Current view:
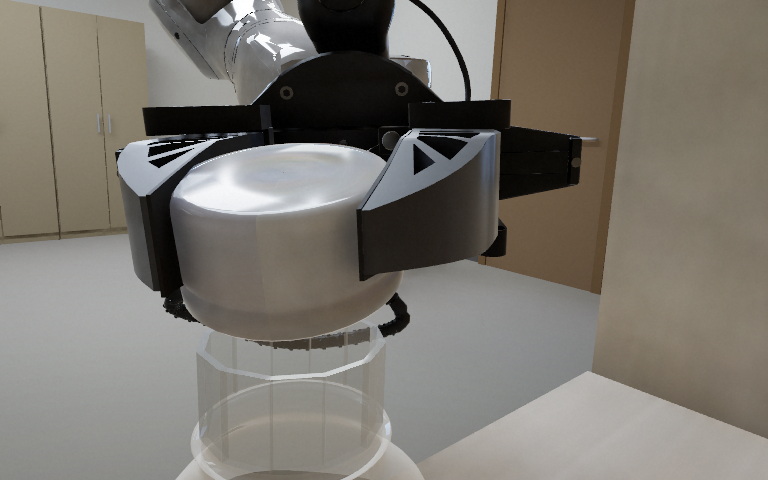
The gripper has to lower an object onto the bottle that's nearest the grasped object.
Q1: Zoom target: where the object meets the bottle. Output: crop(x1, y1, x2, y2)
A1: crop(150, 120, 470, 440)
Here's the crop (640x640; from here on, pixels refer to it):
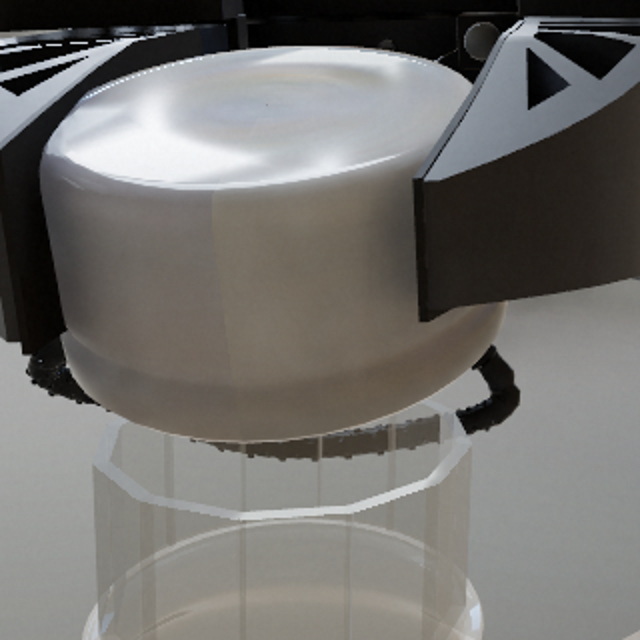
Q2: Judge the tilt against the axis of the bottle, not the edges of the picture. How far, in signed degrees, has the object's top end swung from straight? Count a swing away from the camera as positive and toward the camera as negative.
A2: -15°
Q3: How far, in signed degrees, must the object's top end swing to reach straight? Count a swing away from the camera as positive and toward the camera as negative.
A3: +15°
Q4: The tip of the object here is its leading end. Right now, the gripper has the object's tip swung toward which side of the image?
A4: Right
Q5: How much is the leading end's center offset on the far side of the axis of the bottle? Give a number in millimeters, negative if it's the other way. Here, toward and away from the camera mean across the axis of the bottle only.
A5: 1.9
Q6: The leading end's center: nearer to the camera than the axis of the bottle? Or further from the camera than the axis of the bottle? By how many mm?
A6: Further, 1.9 mm
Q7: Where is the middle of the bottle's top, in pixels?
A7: (288, 434)
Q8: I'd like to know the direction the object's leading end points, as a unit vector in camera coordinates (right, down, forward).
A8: [0.03, 0.89, 0.46]
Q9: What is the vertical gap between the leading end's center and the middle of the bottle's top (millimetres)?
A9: 11.8 mm
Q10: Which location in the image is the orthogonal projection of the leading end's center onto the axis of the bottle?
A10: (289, 315)
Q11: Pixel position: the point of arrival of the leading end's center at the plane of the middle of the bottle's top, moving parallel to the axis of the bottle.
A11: (292, 426)
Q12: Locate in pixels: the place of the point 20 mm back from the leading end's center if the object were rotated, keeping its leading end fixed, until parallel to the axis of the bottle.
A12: (293, 100)
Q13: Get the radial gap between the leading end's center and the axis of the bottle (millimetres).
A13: 1.9 mm
